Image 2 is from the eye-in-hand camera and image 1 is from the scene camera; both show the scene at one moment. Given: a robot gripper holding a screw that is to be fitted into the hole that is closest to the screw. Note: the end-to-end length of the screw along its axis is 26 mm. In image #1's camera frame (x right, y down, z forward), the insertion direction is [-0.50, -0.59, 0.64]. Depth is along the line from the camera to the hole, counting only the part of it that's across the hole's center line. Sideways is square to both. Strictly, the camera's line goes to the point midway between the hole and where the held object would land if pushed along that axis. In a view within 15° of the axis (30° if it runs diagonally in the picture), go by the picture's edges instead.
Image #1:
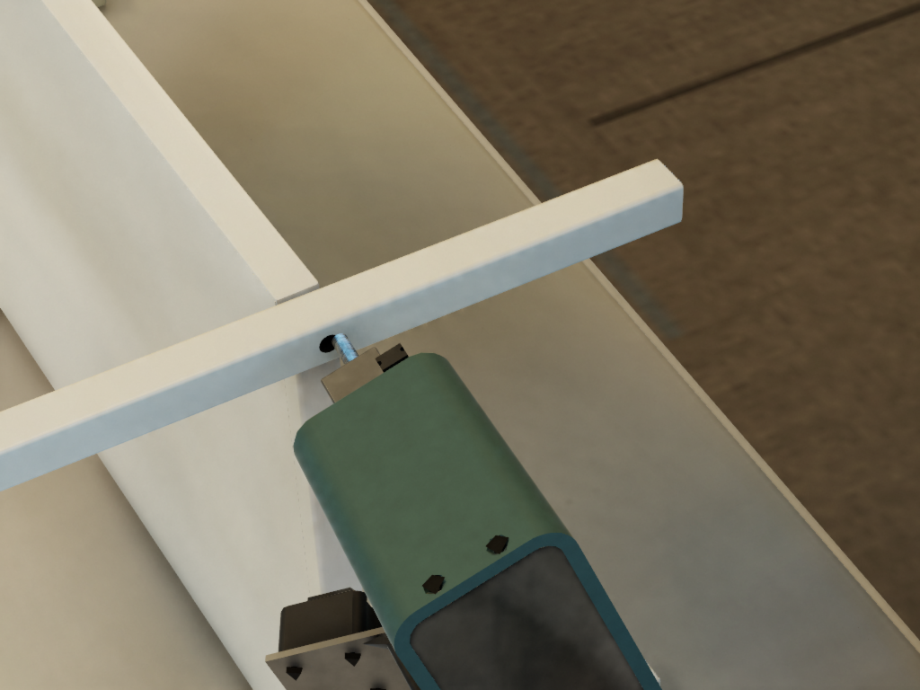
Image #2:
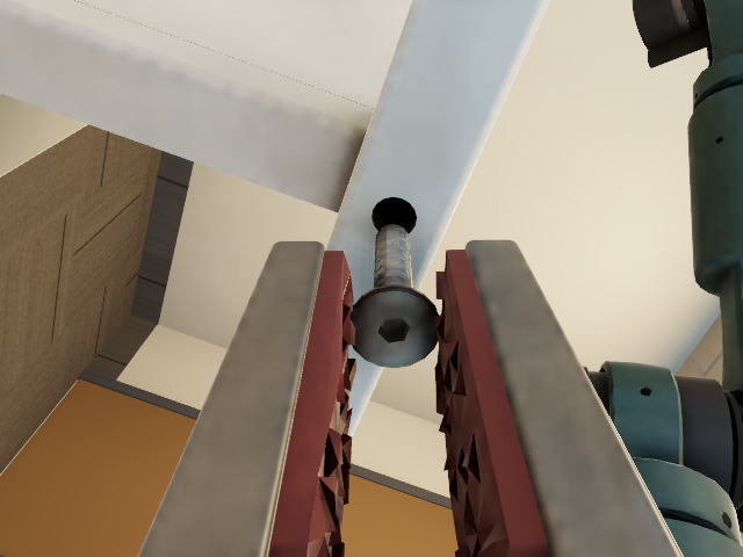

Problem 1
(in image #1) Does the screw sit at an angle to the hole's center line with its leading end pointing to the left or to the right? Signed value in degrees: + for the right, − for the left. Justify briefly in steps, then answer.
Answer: Leading end at (338, 339)
10 mm back along its center line: (351, 359)
If it were straight, that would be at (355, 359)
The difference has a component of 2.9 px to the left
At about 3.55 px/mm, that's 2.9 / 3.55 = 0.8 mm
Its back end leans asin(0.8 / 10) = 5° that way, so its leading end points to the right
Answer: +5

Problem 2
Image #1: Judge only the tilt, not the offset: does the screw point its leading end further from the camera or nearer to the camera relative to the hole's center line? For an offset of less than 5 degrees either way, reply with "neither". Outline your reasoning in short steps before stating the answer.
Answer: Leading end at (338, 339)
10 mm back along its center line: (351, 359)
If it were straight, that would be at (355, 359)
The difference has a component of 3.1 px nearer to the camera
At about 2.32 px/mm, that's 3.1 / 2.32 = 1.3 mm
Its back end leans asin(1.3 / 10) = 7° that way, so its leading end points further from the camera
Answer: Further
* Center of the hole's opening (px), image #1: (329, 343)
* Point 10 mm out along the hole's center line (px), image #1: (345, 364)
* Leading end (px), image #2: (392, 238)
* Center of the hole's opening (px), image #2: (394, 217)
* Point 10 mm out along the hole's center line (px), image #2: (384, 251)
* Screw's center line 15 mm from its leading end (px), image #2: (393, 285)
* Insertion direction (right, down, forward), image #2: [0.15, -0.52, 0.84]
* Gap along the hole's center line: 0.6 mm
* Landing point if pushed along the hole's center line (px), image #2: (392, 236)
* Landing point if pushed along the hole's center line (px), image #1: (337, 337)

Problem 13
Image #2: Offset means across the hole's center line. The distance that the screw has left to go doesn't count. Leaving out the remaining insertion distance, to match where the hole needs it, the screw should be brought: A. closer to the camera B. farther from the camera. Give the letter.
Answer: A
